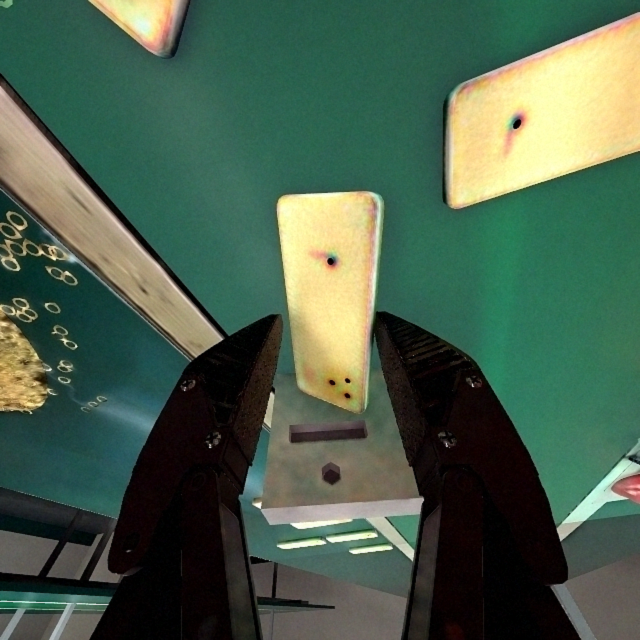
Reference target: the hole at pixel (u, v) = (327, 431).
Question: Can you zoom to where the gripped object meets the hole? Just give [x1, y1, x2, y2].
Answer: [150, 90, 540, 480]
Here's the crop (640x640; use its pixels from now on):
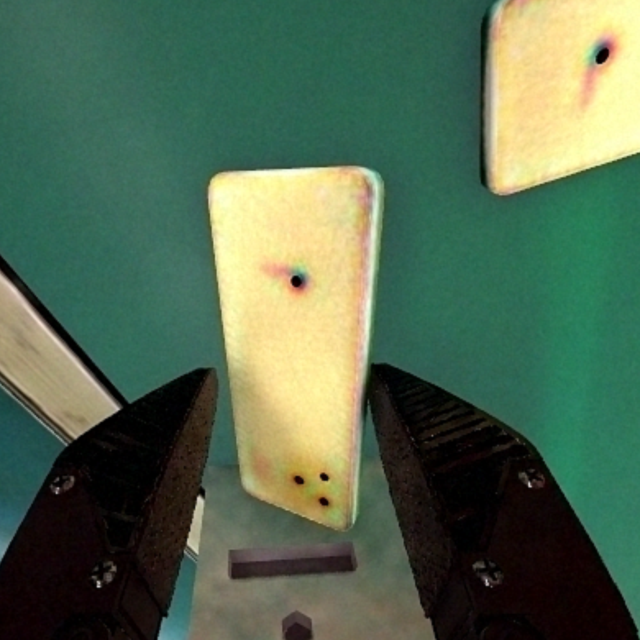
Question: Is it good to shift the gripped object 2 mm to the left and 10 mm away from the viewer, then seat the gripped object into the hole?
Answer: Not yet. That move goes the wrong way. Swing the gripped object's rear end 9° toward the viewer, pivoting on its leading end. Turn it 32° anticlockwise, as seen from its rear end. Move the gripped object 2 mm to the left and 10 mm toward the viewer. Then guide it straight in.
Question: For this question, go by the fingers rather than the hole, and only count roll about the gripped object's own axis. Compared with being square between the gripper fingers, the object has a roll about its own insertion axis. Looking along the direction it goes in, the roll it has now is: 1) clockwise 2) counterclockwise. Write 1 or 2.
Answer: 1
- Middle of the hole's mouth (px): (291, 560)
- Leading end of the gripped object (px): (296, 507)
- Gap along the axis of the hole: 24 mm
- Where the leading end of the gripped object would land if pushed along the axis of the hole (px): (297, 538)
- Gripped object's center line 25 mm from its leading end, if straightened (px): (296, 467)
